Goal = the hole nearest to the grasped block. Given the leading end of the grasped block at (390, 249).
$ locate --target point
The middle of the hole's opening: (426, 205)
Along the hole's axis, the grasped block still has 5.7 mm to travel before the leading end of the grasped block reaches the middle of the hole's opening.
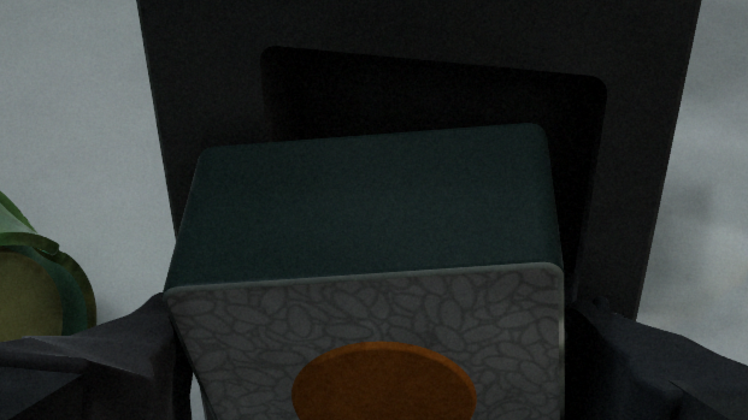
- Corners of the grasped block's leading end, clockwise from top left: (196, 140), (545, 113), (550, 339), (270, 356)
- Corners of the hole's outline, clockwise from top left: (258, 44), (610, 77), (569, 343), (281, 307)
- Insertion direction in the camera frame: [0.16, -0.60, 0.79]
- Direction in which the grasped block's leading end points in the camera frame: [0.01, -0.71, 0.71]
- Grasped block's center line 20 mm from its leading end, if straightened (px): (354, 368)
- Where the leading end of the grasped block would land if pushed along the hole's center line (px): (399, 221)
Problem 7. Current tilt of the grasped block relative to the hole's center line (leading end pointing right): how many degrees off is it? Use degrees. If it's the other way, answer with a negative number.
-10
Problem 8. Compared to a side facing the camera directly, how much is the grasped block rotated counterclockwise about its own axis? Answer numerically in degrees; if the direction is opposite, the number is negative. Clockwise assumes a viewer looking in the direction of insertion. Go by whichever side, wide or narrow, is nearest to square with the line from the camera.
9
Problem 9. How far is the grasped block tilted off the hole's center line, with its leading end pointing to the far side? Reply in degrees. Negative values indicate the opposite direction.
-6
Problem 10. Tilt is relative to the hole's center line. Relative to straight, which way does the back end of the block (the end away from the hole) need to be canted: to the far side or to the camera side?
Camera side
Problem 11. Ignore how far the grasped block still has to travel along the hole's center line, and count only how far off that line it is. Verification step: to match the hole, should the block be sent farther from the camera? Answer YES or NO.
NO
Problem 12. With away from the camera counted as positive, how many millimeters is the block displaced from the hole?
3.4 mm
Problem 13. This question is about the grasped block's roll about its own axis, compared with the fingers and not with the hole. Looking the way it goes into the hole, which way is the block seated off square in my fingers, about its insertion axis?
Counterclockwise
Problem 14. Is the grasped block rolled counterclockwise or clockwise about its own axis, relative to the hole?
Counterclockwise
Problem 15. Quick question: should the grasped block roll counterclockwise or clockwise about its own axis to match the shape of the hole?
Clockwise
